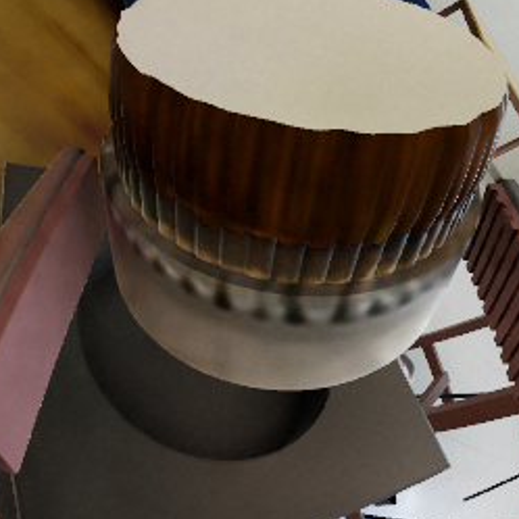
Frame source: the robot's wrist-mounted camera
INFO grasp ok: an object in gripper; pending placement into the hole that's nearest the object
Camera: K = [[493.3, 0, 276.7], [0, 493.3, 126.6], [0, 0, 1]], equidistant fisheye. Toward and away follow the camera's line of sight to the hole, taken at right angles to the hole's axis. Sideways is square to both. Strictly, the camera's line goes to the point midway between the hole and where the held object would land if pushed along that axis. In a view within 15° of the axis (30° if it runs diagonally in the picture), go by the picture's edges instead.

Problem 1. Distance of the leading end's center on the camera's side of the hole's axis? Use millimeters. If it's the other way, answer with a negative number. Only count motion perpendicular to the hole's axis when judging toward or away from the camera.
0.5
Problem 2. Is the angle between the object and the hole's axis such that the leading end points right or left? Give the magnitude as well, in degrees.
18.7 degrees right
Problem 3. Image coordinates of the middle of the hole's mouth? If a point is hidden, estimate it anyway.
(214, 331)
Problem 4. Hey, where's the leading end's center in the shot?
(280, 245)
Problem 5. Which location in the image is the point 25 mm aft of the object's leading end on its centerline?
(293, 165)
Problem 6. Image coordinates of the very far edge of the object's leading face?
(333, 163)
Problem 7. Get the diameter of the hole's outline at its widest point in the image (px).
271
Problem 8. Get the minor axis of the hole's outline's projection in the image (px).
215
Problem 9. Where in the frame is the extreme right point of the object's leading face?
(434, 308)
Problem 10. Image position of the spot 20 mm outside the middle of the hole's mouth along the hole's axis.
(240, 297)
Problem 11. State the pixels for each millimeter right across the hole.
3.2
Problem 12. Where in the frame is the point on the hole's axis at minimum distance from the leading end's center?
(280, 244)
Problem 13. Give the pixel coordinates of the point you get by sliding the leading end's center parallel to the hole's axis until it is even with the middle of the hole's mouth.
(214, 332)
